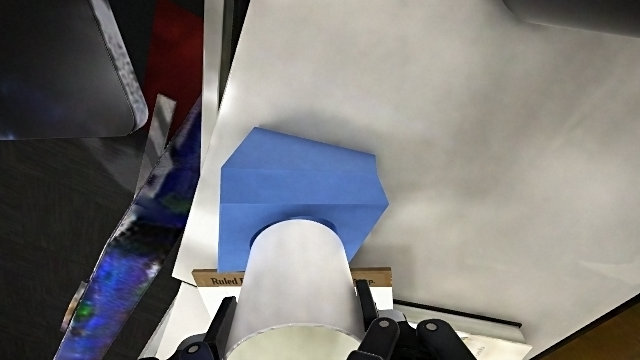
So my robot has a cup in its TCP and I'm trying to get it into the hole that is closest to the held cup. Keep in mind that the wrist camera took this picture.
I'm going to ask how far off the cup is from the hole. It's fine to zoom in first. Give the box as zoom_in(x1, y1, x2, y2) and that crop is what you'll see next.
zoom_in(120, 100, 380, 360)
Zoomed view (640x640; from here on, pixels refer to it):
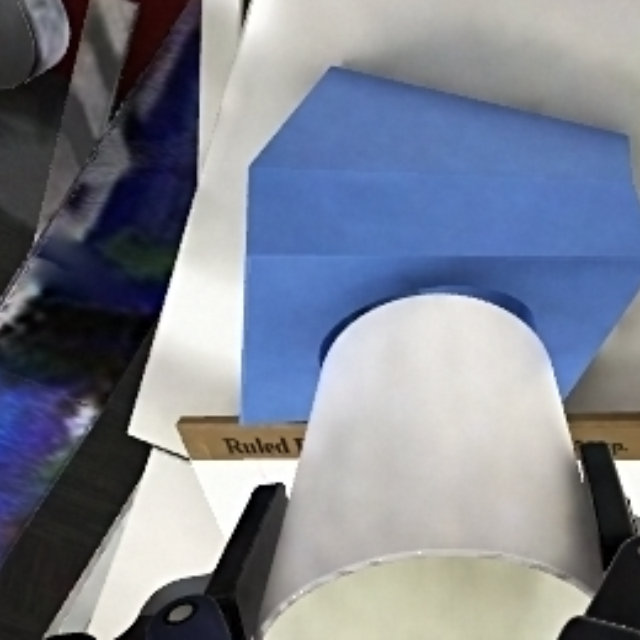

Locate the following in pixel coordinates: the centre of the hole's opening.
(430, 348)

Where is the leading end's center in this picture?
(437, 385)

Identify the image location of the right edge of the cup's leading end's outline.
(552, 373)

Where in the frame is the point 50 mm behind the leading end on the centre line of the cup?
(438, 539)

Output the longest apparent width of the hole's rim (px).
220 px

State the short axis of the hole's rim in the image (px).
108 px

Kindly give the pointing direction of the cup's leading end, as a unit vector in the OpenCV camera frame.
[-0.07, -0.48, 0.88]

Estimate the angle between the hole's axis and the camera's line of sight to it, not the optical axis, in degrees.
61 deg

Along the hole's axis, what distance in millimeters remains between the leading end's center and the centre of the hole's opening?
21.1 mm

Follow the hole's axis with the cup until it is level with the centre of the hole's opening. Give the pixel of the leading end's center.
(428, 322)

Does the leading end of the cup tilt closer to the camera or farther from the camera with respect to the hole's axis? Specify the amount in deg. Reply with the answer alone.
Farther, 22 deg

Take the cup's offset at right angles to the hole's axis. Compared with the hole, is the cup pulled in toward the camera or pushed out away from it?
Pulled in

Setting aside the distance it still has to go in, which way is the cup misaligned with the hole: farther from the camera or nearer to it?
Nearer

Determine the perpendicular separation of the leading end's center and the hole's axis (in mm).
16.0 mm

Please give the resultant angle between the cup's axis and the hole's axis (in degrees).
22 deg
